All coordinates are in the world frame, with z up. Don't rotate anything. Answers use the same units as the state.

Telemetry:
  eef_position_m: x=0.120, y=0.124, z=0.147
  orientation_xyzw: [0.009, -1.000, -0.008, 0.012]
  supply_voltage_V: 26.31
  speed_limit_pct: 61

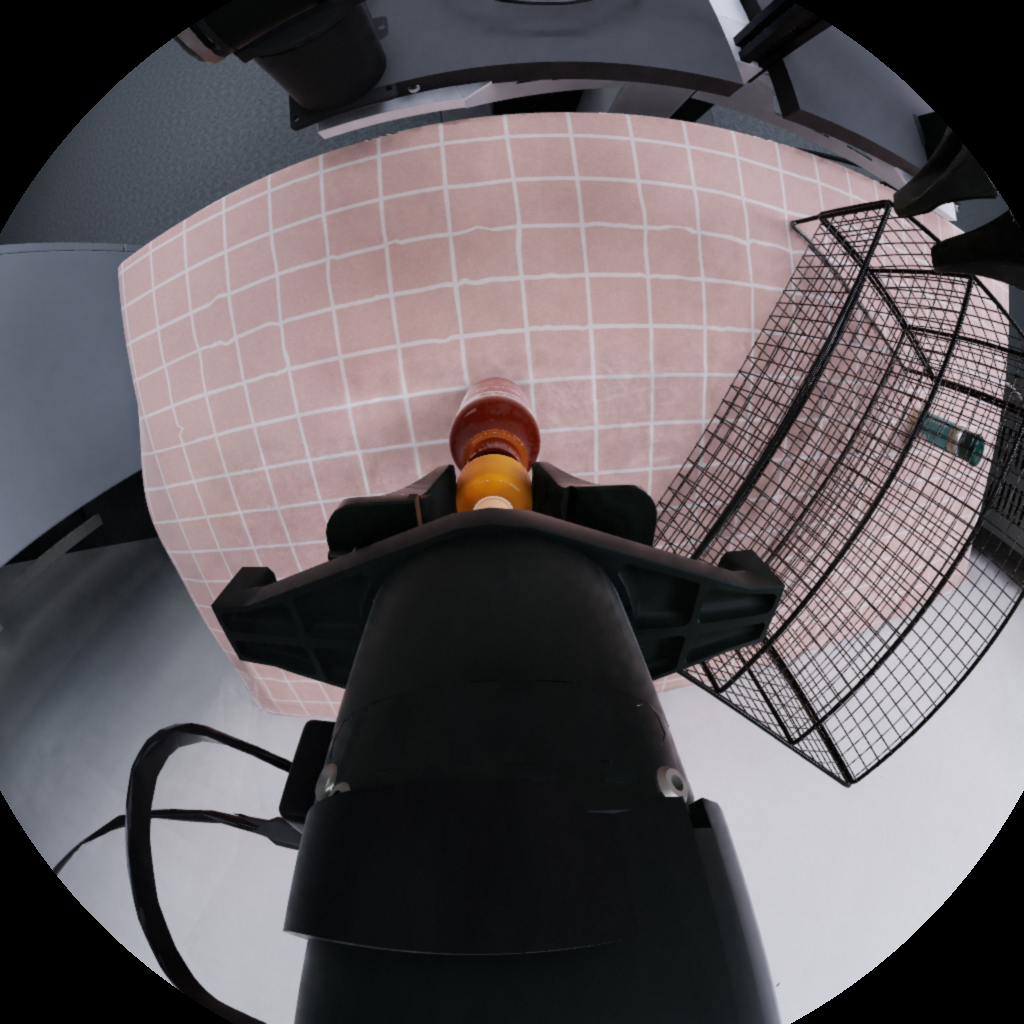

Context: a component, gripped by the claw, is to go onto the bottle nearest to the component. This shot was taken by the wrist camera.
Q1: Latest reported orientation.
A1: [0.009, -1.000, -0.008, 0.012]
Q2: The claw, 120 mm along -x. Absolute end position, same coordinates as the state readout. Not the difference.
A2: x=0.000, y=0.124, z=0.147
